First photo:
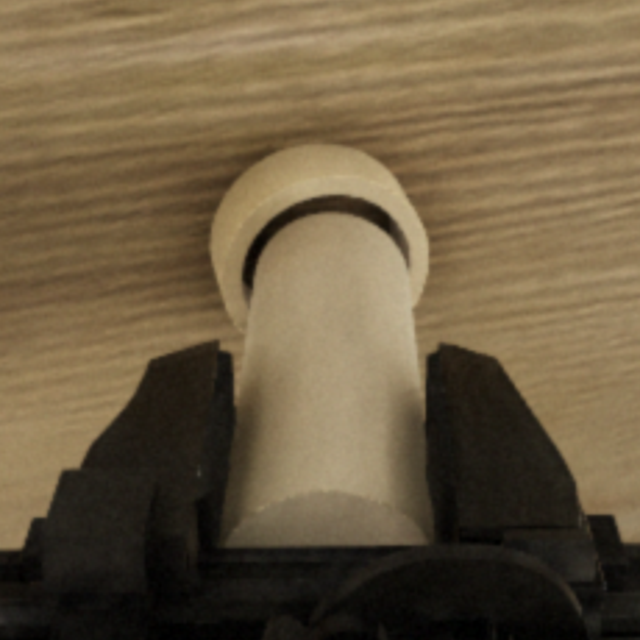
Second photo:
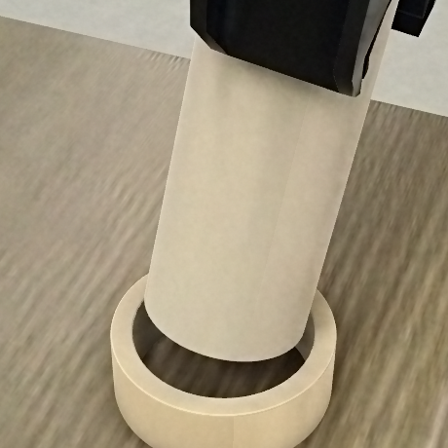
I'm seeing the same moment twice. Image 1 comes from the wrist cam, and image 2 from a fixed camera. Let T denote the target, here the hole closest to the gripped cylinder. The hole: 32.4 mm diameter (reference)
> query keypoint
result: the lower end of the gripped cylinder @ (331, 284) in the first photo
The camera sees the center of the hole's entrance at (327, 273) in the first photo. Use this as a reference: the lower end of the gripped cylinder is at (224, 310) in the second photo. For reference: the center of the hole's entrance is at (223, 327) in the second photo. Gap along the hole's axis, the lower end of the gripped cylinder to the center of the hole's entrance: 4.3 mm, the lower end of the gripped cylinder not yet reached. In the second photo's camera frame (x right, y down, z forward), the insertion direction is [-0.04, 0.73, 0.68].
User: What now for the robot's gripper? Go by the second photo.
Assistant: Tilt the gripped cylinder's tail end 11 degrees left and 10 degrees toward the camera, pivoting on its leading end. Then slide it straight in.
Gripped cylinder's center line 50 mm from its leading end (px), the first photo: (329, 421)
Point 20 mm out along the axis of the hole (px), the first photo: (352, 328)
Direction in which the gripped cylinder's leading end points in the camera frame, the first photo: [-0.02, -0.49, 0.87]
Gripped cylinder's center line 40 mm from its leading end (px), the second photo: (273, 111)
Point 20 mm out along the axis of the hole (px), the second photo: (224, 245)
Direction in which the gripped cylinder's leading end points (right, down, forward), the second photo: [-0.22, 0.82, 0.53]
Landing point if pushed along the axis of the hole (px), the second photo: (224, 327)
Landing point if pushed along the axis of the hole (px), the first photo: (326, 272)

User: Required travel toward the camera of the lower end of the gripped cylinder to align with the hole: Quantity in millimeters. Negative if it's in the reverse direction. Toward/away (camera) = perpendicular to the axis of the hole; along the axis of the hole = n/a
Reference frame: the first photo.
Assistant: -0.2
